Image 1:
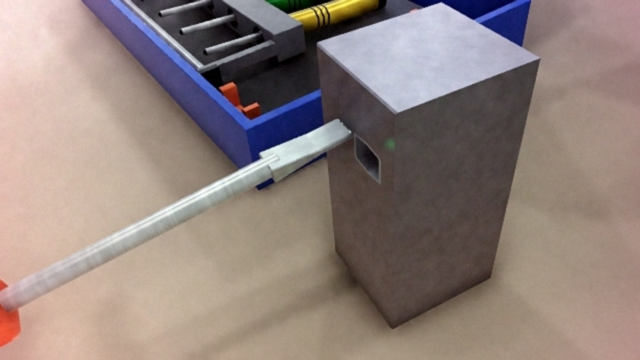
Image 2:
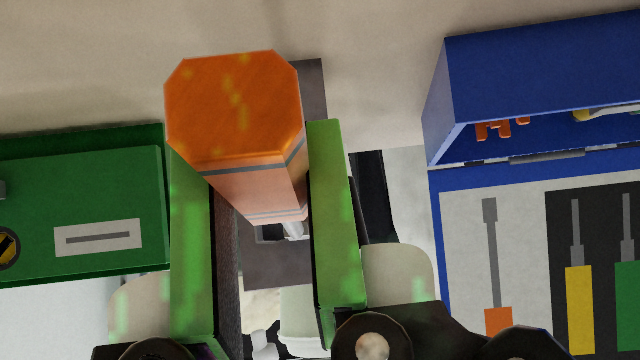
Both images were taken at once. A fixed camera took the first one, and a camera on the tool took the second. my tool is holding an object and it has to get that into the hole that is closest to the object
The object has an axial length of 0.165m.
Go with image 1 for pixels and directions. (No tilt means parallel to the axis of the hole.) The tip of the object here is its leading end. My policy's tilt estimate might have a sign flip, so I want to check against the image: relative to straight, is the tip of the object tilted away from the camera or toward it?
The tip is tilted toward the camera.

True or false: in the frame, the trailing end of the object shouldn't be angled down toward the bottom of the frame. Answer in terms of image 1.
True

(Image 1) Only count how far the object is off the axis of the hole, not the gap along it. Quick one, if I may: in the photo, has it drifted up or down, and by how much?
Up, 10.4 mm

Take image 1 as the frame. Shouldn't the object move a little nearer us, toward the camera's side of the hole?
Yes
